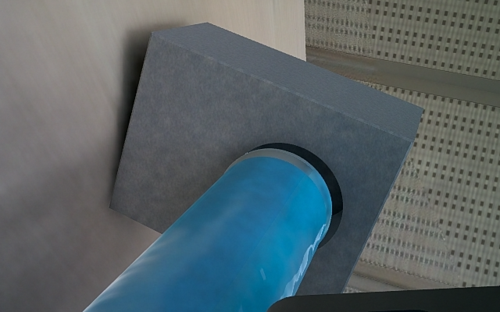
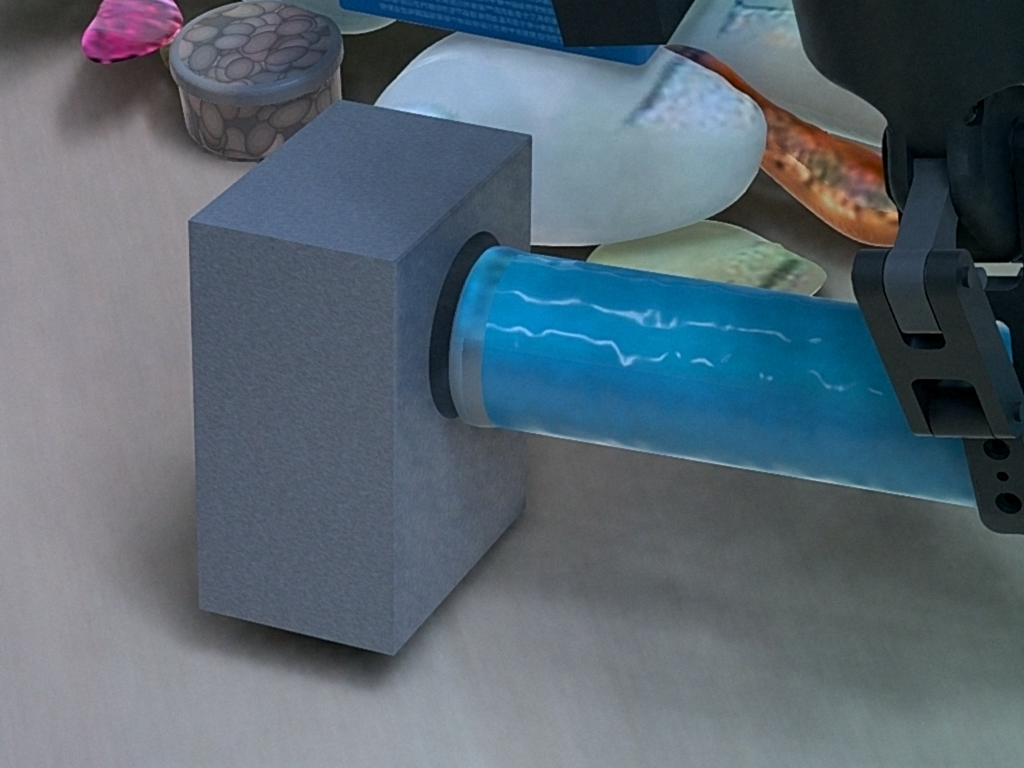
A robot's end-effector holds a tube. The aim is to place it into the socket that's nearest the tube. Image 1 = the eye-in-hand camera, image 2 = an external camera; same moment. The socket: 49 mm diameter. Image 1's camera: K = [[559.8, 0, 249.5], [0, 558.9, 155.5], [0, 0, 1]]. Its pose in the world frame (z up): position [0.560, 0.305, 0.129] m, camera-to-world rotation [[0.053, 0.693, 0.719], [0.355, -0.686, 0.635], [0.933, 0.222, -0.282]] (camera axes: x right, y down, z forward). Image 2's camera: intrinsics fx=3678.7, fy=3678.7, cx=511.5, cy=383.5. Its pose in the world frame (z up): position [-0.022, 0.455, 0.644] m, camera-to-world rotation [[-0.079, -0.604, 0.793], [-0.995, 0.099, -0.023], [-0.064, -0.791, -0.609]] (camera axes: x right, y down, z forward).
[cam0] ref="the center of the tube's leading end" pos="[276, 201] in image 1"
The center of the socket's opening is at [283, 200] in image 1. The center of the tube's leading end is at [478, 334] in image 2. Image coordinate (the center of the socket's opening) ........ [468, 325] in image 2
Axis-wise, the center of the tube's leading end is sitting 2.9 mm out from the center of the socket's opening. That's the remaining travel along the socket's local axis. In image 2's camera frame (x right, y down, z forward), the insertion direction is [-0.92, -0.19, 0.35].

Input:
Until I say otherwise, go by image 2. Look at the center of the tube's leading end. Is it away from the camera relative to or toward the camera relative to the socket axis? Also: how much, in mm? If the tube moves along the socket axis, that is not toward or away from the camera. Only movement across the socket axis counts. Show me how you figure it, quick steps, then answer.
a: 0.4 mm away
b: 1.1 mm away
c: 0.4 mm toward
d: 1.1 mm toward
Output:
Image 2: leading end at [478, 334], socket at [468, 325]
Image 1: leading end at [276, 201], socket at [283, 200]
Let g be the gap along the axis, d the offset away from image 2's camera, and s the offset downward in image 2
s ≈ 1.8 mm
In image 2 it looks 3.2 mm out along the axis: 0.93 g + 0.36 d = 3.2
In image 1 it looks 2.0 mm out along the axis: 0.46 g + 0.87 d - 0.2 s = 2.0
Solving: g = 3.0 mm, d = 1.1 mm
Answer: b
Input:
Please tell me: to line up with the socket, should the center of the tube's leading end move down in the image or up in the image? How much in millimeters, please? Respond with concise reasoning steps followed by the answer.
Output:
Leading end at [478, 334], socket at [468, 325]
Gap along the axis ≈ 2.9 mm
Pushed straight in, it lands at [468, 332]
Its miss has a component of 7.1 px down in the image
Scale that way ≈ 3.89 px/mm
Offset = 7.1 / 3.89 = 1.8 mm
Answer: 1.8 mm up
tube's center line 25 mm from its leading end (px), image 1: [256, 229]
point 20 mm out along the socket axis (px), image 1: [267, 219]
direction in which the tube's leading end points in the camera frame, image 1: [0.33, -0.34, 0.88]
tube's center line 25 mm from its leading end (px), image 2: [570, 349]
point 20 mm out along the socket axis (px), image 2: [539, 339]
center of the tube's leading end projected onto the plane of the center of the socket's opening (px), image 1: [278, 198]
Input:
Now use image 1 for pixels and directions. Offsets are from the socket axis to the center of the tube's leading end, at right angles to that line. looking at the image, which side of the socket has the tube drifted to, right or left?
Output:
left
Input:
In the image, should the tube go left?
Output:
No
